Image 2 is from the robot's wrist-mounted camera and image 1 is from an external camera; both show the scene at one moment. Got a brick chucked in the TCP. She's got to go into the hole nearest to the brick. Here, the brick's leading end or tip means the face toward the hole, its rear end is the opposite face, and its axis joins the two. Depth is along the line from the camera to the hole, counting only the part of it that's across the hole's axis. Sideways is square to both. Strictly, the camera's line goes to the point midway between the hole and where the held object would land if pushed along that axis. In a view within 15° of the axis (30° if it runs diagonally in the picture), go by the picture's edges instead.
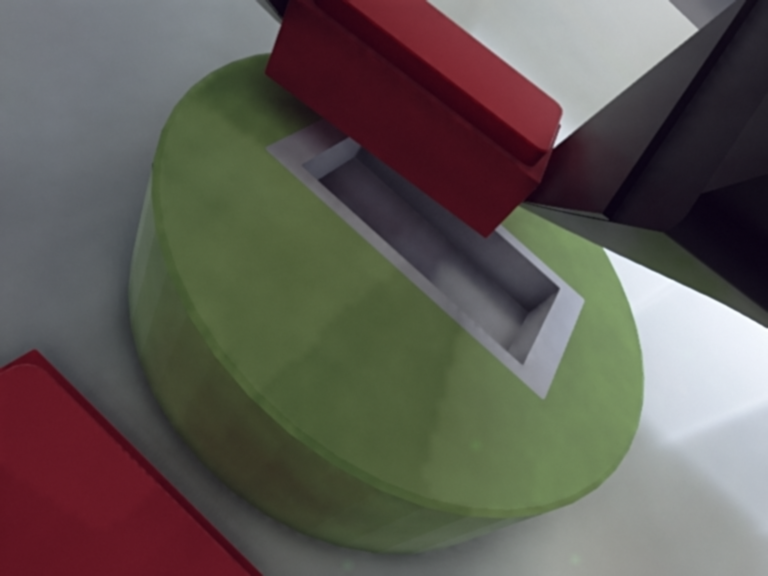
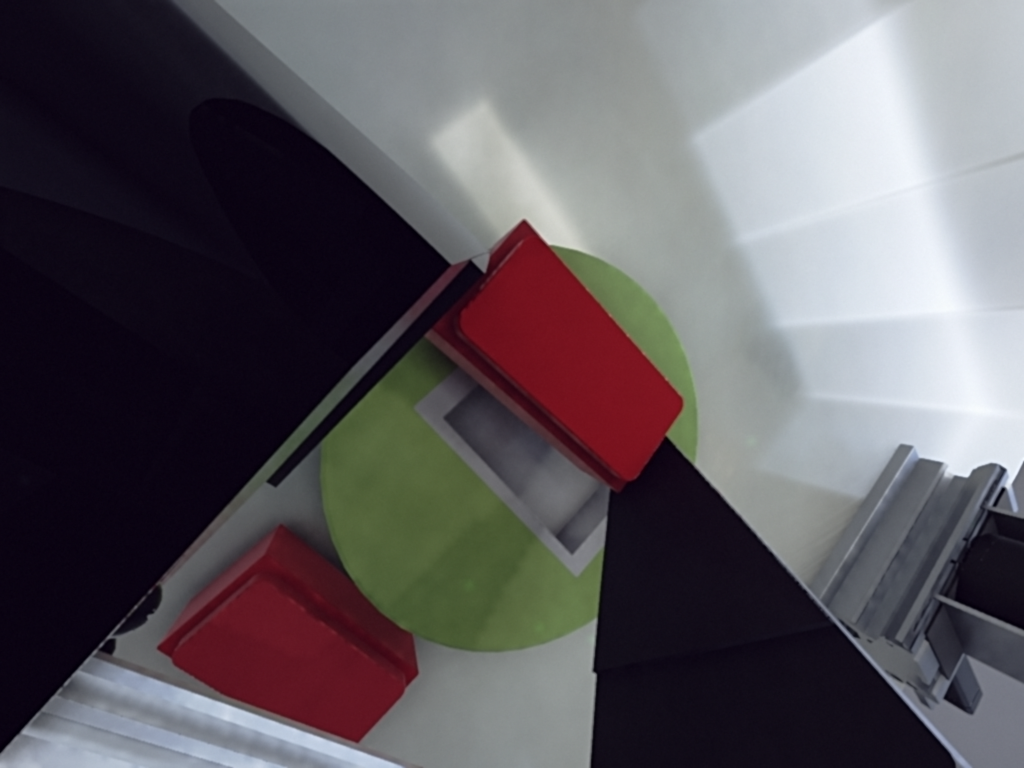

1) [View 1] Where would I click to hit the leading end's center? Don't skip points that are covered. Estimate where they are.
x=401, y=130
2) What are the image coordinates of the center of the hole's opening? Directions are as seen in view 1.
x=441, y=232
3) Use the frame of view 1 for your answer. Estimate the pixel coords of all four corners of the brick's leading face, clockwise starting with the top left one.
x=262, y=73, x=326, y=35, x=514, y=177, x=486, y=239
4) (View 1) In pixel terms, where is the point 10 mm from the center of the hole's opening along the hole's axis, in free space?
x=465, y=204
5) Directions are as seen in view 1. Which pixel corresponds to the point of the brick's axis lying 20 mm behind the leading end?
x=443, y=63
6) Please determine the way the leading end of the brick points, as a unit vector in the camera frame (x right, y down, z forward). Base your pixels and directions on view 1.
[-0.45, 0.54, 0.71]
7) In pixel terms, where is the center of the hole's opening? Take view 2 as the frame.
x=549, y=454
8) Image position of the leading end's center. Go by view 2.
x=541, y=365
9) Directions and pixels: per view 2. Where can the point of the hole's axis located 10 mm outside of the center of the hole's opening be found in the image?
x=566, y=463
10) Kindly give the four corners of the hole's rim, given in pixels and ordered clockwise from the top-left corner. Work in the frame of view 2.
x=442, y=417, x=524, y=340, x=634, y=483, x=572, y=556
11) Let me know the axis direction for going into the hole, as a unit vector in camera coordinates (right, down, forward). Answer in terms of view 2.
[-0.37, -0.08, 0.92]
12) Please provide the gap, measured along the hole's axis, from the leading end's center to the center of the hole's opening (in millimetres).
4 mm
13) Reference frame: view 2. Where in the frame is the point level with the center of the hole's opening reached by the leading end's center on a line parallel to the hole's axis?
x=534, y=364
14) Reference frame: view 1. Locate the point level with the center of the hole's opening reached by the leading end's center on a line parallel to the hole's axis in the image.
x=392, y=143
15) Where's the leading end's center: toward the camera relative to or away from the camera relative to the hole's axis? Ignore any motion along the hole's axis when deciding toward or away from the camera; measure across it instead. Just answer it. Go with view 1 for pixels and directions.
away
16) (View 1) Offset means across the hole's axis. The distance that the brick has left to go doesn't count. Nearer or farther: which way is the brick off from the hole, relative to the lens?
Farther
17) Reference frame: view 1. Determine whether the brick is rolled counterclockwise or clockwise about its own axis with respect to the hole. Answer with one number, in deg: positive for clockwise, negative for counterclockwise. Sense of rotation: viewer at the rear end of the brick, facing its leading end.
-8
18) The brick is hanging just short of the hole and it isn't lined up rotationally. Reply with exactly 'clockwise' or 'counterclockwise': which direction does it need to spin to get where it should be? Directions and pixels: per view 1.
clockwise
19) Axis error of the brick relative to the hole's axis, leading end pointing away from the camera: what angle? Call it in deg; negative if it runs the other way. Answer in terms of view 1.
1
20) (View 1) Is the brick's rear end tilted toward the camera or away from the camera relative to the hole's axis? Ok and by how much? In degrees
toward, 1°
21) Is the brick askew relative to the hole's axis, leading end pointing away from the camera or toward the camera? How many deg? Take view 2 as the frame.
away, 1°
